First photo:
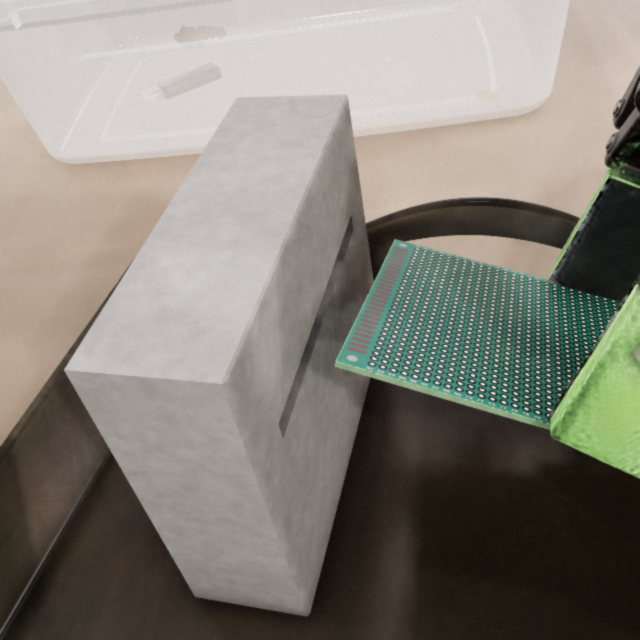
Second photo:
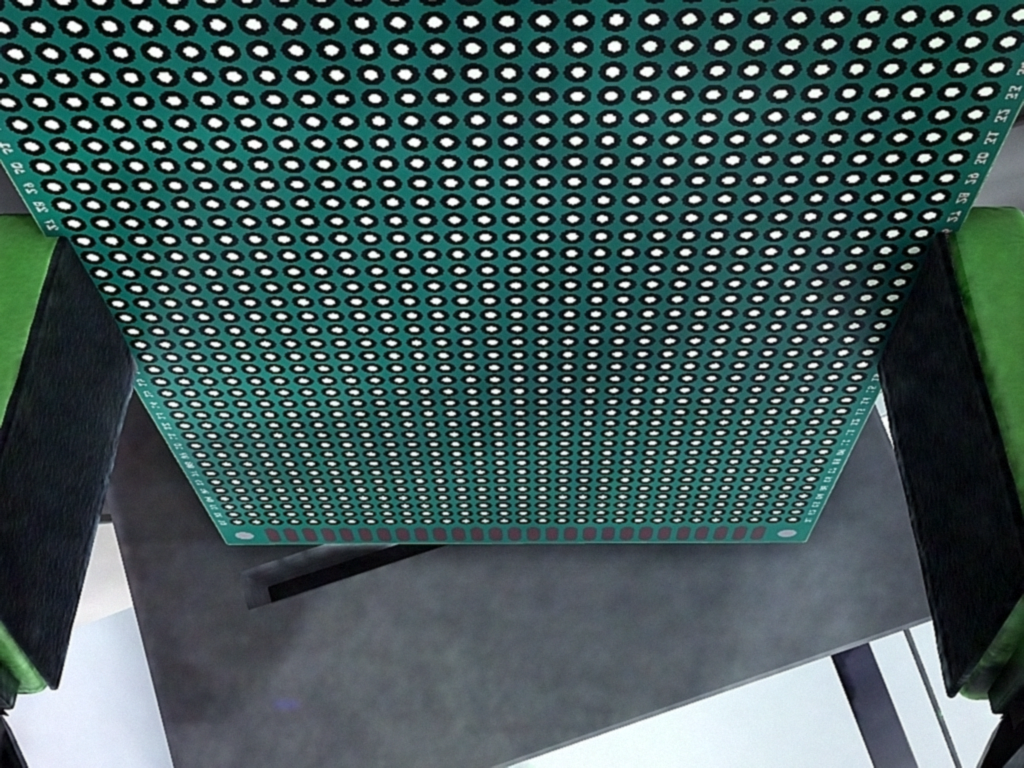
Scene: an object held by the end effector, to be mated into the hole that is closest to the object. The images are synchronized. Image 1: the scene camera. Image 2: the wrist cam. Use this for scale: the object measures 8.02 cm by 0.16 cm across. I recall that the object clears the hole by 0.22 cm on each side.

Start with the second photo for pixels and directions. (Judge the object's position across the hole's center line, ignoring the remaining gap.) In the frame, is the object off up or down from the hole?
down

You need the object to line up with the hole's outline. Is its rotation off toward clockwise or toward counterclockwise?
It's off toward clockwise.

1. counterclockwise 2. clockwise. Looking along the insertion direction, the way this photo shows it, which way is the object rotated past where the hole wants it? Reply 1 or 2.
2

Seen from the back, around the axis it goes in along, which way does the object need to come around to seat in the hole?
Counterclockwise

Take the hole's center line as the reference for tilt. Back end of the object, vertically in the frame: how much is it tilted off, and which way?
15°, up

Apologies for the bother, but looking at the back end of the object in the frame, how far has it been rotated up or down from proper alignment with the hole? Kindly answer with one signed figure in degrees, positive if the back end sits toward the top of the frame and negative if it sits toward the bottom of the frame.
+15°
